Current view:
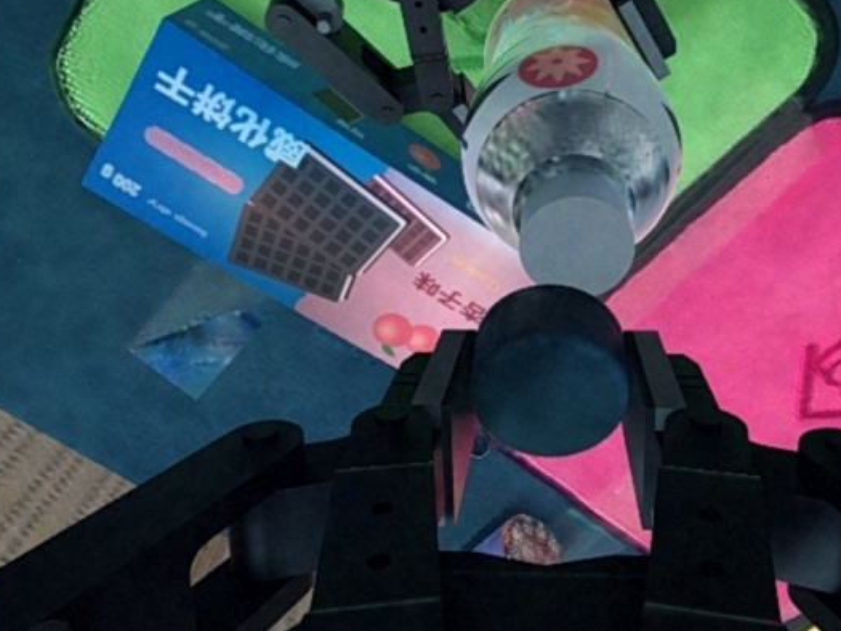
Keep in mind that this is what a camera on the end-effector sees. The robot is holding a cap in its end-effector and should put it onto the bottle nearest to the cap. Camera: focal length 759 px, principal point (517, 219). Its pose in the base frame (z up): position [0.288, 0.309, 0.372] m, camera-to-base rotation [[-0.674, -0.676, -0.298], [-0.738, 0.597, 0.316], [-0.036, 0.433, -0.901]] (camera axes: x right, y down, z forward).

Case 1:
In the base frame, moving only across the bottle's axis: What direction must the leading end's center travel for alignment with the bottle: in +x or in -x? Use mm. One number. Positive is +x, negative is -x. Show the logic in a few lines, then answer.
Move right ≈ 6.8 mm, along [-0.63, -0.78, 0.00]
Move away from the camera ≈ -11.3 mm, along [-0.78, 0.63, 0.00]
x: 6.8 × -0.63 + -11.3 × -0.78 = 4.5 mm
So: +4.5
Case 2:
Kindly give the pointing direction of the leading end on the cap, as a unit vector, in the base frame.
[0.00, -0.01, -1.00]
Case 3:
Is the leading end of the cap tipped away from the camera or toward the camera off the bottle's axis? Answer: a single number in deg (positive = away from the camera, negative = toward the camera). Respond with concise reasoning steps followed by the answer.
If it were straight, the cap would be seen about 35° from end-on
It's seen about 36° from end-on
Its tail end leans 36 - 35 = 1° away from the camera, so its leading end points toward the camera
So: -1
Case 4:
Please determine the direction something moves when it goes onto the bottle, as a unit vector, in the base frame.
[0.00, 0.00, -1.00]
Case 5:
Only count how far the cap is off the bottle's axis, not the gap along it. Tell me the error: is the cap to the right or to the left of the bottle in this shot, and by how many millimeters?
To the left, 6.8 millimeters
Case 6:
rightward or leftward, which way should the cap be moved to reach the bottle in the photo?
rightward
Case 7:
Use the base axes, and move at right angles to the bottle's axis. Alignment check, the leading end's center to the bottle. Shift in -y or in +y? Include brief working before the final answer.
Move right ≈ 6.8 mm, along [-0.63, -0.78, 0.00]
Move away from the camera ≈ -11.3 mm, along [-0.78, 0.63, 0.00]
y: 6.8 × -0.78 + -11.3 × 0.63 = -12.4 mm
So: -y
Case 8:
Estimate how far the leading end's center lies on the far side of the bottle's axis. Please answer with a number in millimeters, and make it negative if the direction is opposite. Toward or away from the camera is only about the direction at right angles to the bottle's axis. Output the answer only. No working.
+11.3
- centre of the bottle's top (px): (576, 249)
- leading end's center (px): (549, 346)
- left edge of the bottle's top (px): (518, 251)
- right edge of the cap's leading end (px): (625, 345)
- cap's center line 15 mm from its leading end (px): (549, 392)
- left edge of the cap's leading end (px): (475, 348)
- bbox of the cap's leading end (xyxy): [475, 282, 624, 405]
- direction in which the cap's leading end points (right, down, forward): [0.05, -0.44, 0.90]
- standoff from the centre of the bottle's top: 22.4 mm
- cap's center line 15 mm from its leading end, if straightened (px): (549, 391)
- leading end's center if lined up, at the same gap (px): (580, 300)
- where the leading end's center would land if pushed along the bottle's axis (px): (549, 292)
